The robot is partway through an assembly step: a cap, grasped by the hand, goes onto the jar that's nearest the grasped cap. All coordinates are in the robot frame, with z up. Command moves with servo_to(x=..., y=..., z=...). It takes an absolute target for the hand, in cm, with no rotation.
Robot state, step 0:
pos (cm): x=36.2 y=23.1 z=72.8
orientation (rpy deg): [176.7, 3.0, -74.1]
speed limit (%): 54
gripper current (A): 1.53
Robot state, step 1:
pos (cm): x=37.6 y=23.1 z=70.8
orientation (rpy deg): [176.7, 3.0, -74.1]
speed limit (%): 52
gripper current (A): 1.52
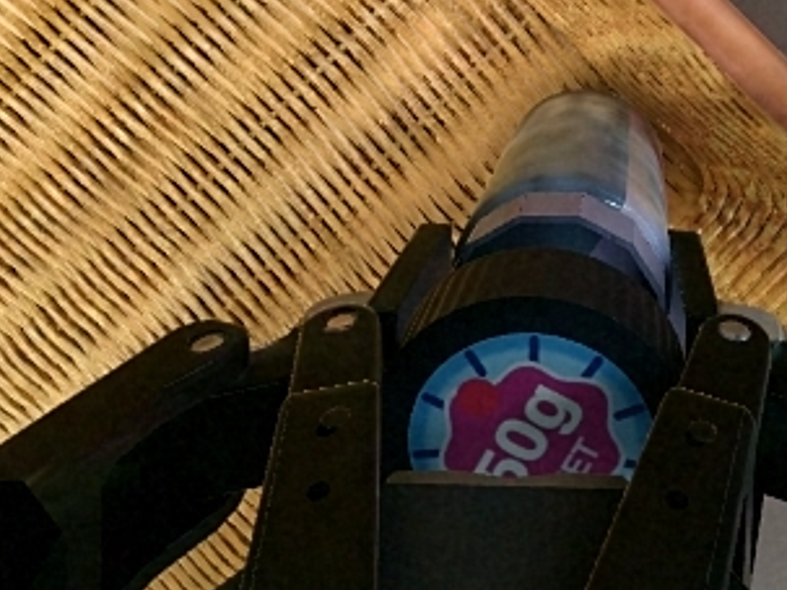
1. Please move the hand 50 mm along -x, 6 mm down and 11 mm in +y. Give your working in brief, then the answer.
Now at x=37.6 y=23.1 z=70.8
Move by x=-5.0 y=1.1 z=-0.6
x: 37.6 - 5.0 = 32.6
y: 23.1 + 1.1 = 24.2
z: 70.8 - 0.6 = 70.2
Answer: servo_to(x=32.6, y=24.2, z=70.2)

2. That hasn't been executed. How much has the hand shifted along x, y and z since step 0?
x=1.4 y=0.0 z=-2.0

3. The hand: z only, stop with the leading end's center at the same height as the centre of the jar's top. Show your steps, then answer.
Now at x=37.6 y=23.1 z=70.8
Move by x=0.0 y=0.0 z=-1.2
x: 37.6 + 0.0 = 37.6
y: 23.1 + 0.0 = 23.1
z: 70.8 - 1.2 = 69.6
Answer: servo_to(x=37.6, y=23.1, z=69.6)

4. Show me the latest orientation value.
[176.7, 3.0, -74.1]
